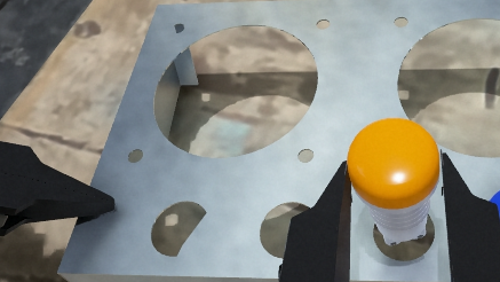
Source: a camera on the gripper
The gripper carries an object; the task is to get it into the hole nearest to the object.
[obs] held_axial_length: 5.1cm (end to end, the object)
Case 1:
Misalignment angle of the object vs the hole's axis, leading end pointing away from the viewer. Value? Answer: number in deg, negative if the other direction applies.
0.5
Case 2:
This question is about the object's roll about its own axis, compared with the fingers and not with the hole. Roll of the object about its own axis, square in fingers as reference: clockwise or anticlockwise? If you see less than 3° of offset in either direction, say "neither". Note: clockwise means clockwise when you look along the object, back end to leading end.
anticlockwise
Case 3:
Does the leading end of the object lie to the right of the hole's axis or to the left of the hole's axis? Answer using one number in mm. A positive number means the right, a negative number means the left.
-0.3
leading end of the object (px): (402, 228)
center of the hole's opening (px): (403, 231)
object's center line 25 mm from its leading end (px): (397, 192)
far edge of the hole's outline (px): (400, 202)
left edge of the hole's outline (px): (372, 234)
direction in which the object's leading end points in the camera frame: [0.12, 0.66, 0.74]
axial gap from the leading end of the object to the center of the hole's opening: 2.6 mm
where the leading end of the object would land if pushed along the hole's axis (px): (402, 231)
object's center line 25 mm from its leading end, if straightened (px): (398, 192)
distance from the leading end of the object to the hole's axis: 0.3 mm
